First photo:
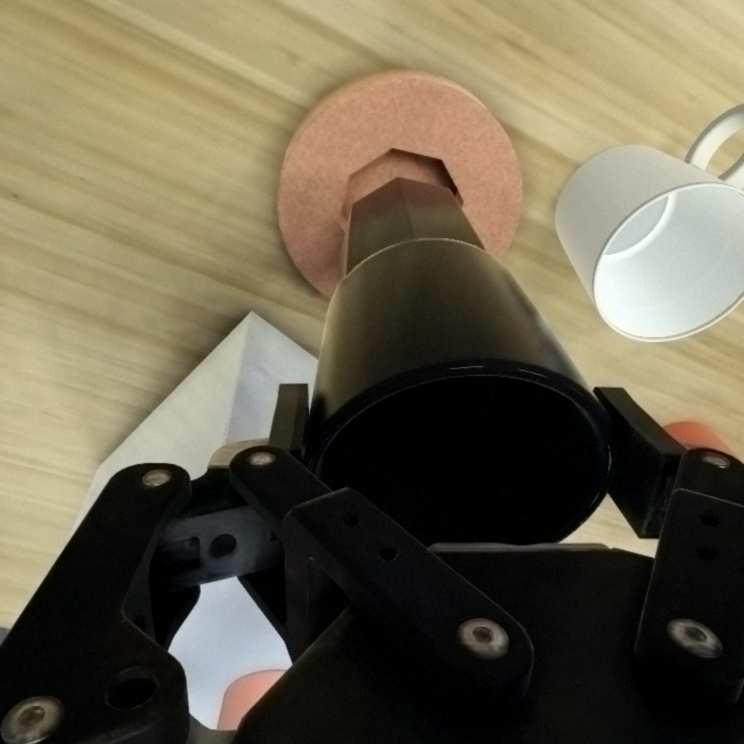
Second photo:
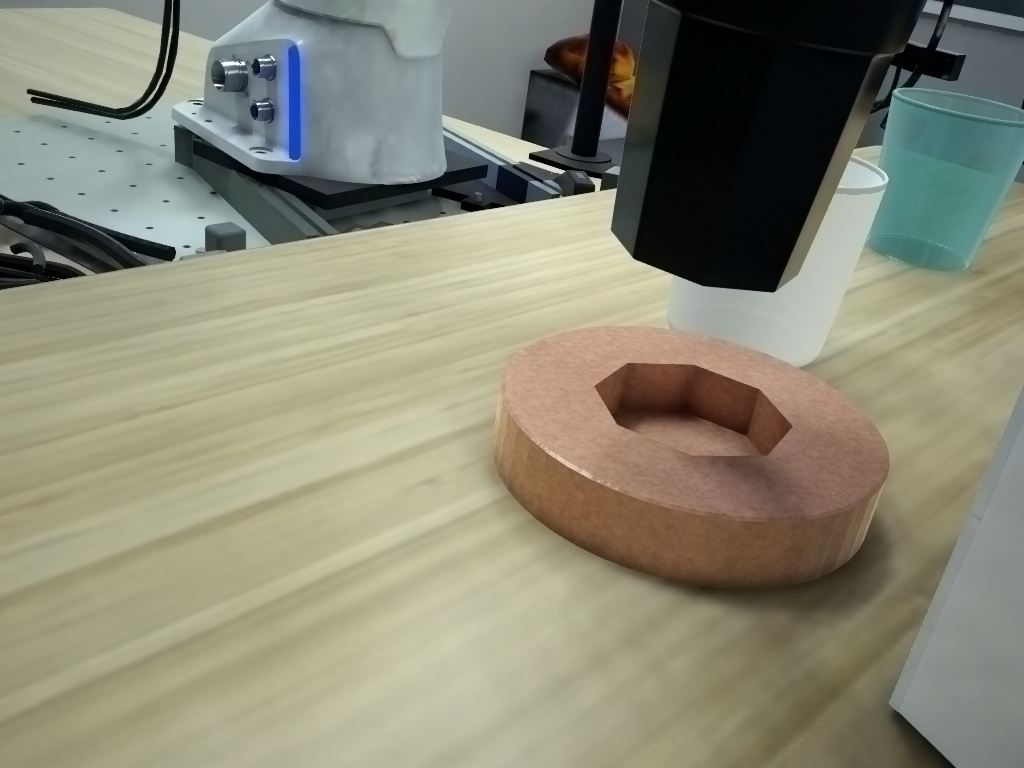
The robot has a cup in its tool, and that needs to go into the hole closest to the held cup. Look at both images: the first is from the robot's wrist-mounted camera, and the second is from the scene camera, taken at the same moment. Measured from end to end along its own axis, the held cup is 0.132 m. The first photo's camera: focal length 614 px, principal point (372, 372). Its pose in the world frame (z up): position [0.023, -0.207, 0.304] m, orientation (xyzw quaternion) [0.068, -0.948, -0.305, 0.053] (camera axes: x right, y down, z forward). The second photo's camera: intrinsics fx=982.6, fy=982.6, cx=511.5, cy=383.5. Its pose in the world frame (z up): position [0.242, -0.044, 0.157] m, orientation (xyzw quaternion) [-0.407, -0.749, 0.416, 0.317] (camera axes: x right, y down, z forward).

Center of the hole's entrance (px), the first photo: (400, 212)
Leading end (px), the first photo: (405, 239)
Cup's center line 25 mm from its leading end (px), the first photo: (412, 270)
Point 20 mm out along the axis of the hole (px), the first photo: (405, 228)
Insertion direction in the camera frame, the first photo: [-0.06, -0.59, 0.81]
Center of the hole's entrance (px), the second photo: (692, 405)
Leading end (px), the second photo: (703, 253)
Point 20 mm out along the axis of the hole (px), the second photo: (707, 347)
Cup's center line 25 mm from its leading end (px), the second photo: (728, 167)
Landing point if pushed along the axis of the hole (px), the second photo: (667, 403)
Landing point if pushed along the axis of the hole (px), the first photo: (394, 197)
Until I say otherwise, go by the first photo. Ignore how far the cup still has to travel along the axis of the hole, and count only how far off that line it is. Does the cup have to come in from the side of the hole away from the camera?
No
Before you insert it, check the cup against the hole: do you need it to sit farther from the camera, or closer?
Farther
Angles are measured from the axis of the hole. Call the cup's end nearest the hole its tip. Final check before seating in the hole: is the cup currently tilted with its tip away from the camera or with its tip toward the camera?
It is tilted with its tip 3° toward the camera.
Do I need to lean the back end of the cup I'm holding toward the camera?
Yes.
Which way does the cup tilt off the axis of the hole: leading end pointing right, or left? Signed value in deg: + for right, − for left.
1
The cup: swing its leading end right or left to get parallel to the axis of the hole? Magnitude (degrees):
1° left
